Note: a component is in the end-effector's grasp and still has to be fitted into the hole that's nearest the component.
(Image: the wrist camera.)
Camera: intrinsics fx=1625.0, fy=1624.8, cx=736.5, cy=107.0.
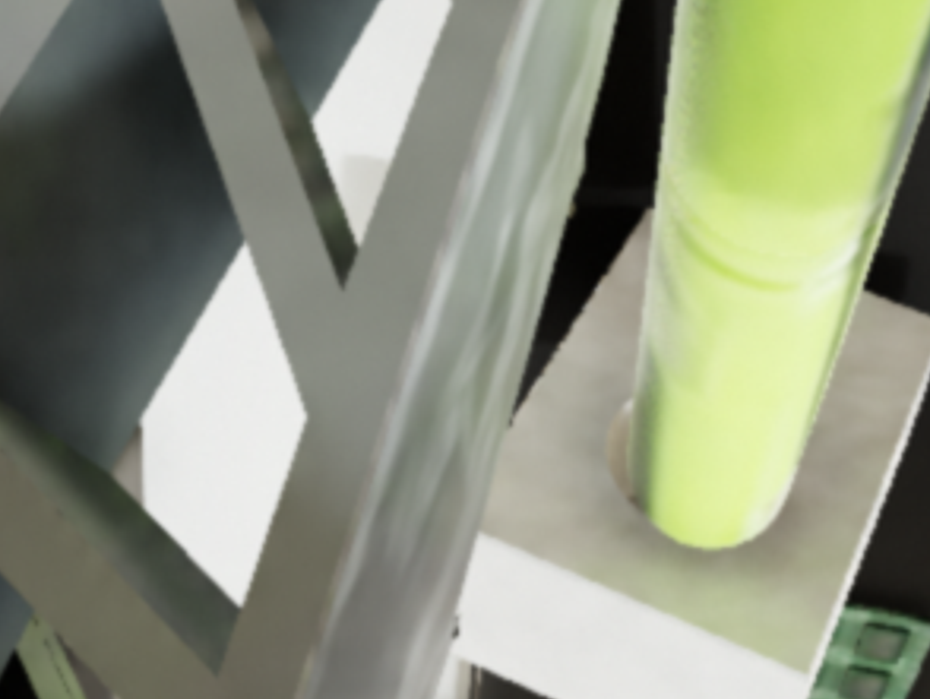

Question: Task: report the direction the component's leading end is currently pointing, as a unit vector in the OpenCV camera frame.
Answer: [-0.10, 0.55, 0.83]

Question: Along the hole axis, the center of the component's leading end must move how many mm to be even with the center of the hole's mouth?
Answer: 6 mm

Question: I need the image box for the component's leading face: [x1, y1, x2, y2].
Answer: [630, 398, 788, 550]

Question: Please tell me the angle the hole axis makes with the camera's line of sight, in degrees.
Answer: 37 degrees

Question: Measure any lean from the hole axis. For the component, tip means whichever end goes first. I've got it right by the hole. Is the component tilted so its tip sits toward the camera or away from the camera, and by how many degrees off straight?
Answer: Tip away from the camera, 15°

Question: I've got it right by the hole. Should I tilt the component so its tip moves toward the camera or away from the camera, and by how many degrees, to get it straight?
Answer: Tip toward the camera, 15°

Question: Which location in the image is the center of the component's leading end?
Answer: x=709, y=472

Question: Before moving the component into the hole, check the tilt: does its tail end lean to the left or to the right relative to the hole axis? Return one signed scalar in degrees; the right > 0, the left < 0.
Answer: 0

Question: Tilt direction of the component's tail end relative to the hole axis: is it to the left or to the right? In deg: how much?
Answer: 0 degrees

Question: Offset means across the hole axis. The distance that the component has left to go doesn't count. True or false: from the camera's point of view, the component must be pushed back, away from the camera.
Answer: True

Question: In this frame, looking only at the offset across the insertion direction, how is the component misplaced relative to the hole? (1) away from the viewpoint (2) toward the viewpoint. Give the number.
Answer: 2

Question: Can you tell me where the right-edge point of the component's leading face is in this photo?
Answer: x=787, y=490
